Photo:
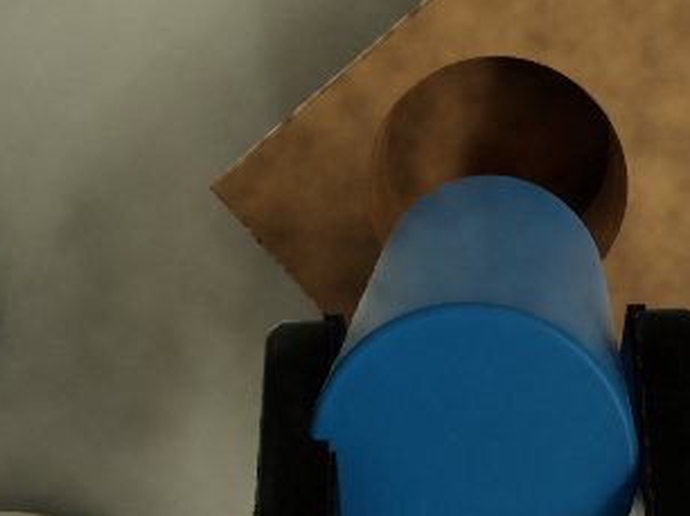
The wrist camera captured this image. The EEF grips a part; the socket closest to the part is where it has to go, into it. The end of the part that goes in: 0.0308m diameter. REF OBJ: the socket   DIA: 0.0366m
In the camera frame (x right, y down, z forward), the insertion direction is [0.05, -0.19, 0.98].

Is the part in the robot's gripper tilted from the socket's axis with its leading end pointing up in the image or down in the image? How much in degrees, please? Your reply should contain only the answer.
down, 1°
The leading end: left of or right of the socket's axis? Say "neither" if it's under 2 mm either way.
neither
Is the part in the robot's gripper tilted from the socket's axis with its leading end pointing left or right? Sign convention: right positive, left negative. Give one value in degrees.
0
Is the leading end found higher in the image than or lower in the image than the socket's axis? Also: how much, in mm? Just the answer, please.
lower, 11.6 mm
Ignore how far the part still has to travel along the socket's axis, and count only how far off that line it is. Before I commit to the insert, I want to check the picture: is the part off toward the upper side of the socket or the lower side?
It's off toward the lower side in the picture.
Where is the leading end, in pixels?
(491, 284)
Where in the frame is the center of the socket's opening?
(496, 187)
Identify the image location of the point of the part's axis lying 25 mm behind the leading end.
(488, 341)
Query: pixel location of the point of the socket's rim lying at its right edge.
(628, 188)
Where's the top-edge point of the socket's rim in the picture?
(497, 56)
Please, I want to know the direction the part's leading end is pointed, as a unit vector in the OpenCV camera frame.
[0.05, -0.18, 0.98]
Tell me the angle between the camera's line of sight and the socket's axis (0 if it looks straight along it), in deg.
12°
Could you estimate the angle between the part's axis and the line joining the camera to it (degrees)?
15°
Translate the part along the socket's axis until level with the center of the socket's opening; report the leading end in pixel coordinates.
(492, 267)
